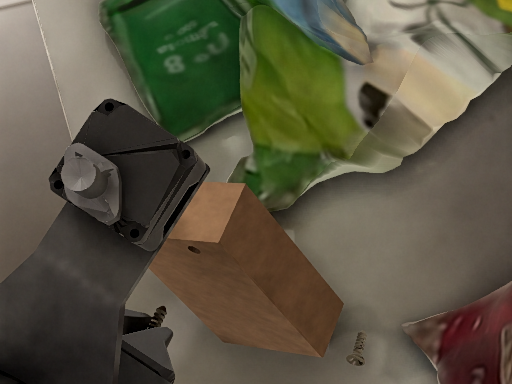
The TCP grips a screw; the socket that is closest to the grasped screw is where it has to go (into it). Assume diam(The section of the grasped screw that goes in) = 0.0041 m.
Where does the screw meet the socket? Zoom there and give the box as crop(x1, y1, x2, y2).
crop(110, 210, 230, 330)
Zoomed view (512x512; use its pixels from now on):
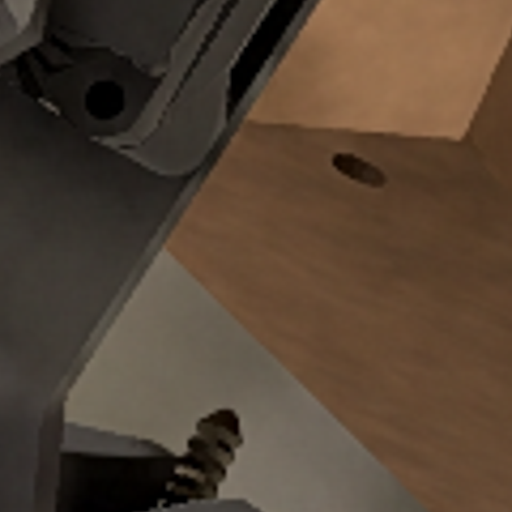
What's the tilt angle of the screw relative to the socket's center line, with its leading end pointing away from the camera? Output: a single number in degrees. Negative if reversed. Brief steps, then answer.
If it were straight, the screw would be seen about 71° from end-on
It's seen about 75° from end-on
Its rear end leans 75 - 71 = 4° further from the camera, so its leading end points nearer to the camera
Final answer: -4
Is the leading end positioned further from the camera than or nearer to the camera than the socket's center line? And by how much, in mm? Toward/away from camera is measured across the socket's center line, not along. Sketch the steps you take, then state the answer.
Leading end at (229, 411), socket at (359, 170)
Gap along the axis ≈ 22.4 mm
Pushed straight in, it lands at (338, 179)
Its miss has a component of 17.3 px further from the camera
Scale that way ≈ 4.55 px/mm
Offset = 17.3 / 4.55 = 3.8 mm
Final answer: 3.8 mm further
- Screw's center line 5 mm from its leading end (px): (203, 466)
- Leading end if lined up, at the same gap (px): (249, 404)
